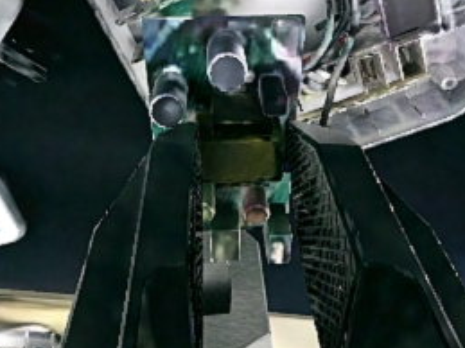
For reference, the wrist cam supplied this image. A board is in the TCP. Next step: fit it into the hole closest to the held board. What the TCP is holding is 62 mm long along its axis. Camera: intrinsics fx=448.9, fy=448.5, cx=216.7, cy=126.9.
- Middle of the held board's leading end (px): (225, 246)
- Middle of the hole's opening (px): (167, 291)
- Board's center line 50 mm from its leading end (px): (225, 79)
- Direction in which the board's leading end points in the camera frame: [0.01, 0.85, 0.53]
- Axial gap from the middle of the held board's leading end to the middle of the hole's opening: 16.1 mm
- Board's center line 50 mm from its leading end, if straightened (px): (200, 80)
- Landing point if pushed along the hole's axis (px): (230, 285)
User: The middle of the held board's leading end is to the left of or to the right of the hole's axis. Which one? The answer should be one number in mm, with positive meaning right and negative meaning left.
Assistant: 18.4
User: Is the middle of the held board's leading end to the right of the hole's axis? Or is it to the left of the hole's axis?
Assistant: Right
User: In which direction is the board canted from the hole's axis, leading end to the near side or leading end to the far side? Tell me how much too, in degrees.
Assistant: Far side, 2°
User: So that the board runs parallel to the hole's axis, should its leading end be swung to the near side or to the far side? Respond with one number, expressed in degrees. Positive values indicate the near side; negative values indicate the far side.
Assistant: 2
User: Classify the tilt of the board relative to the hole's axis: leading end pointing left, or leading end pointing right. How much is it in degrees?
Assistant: Left, 6°
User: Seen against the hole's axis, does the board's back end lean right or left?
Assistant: Right
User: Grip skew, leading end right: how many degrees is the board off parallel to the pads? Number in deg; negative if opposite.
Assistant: 0
